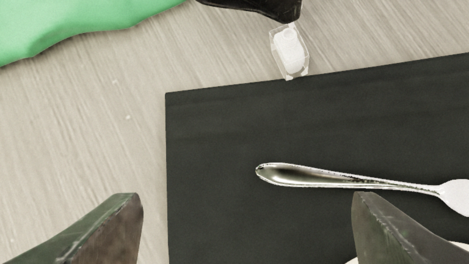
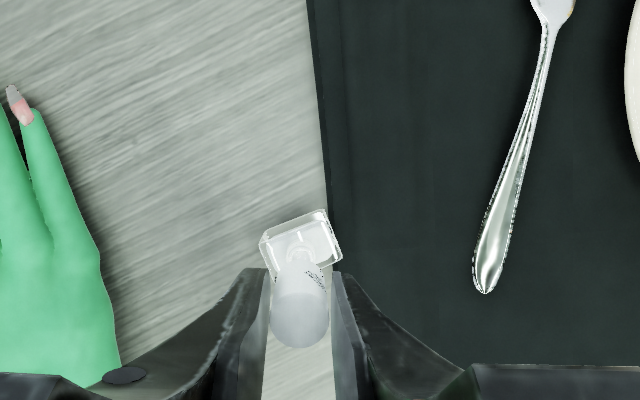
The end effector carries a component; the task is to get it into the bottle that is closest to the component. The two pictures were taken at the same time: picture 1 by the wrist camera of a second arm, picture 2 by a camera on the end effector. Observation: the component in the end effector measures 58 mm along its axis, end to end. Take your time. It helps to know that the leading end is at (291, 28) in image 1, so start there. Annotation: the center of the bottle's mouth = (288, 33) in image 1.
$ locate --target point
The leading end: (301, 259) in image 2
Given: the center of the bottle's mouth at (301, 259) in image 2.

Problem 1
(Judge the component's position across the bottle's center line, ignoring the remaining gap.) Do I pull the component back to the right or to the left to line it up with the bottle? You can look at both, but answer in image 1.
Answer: left

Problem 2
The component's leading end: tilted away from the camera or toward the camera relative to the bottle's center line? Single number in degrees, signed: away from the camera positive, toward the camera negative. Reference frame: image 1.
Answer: -1

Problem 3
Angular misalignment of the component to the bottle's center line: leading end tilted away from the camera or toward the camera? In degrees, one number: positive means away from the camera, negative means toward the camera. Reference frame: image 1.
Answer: -1

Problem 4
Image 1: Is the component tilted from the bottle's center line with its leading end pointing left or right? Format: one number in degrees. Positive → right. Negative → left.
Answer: 1

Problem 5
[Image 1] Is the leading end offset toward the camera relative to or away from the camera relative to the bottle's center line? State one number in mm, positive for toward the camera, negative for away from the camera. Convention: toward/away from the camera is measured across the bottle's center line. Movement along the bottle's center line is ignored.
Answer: 0
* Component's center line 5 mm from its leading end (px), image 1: (291, 24)
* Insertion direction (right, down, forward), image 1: [0.11, 0.34, 0.93]
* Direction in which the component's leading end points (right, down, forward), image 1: [0.13, 0.35, 0.93]
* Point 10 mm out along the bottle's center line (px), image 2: (301, 266)
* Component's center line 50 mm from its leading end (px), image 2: (299, 309)
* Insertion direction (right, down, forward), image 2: [-0.05, -0.13, 0.99]
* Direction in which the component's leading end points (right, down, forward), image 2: [-0.03, -0.15, 0.99]
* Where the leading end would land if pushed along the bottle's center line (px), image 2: (300, 254)
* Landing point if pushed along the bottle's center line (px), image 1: (291, 33)

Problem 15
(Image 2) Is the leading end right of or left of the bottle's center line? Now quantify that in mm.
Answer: 0 mm
